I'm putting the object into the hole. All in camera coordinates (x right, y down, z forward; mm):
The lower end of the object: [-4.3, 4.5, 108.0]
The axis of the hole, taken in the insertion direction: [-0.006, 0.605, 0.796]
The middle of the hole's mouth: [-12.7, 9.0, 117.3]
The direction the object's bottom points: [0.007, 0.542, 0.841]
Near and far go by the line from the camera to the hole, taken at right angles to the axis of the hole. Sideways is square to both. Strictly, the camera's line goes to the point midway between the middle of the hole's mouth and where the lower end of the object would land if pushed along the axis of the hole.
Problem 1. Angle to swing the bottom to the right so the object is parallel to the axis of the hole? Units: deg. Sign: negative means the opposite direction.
-1

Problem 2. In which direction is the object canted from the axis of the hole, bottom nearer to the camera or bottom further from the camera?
further

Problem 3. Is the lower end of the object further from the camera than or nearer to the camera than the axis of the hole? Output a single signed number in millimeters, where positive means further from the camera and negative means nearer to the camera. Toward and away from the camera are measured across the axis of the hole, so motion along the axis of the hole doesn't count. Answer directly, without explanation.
-3

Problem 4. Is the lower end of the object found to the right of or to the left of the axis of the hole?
right
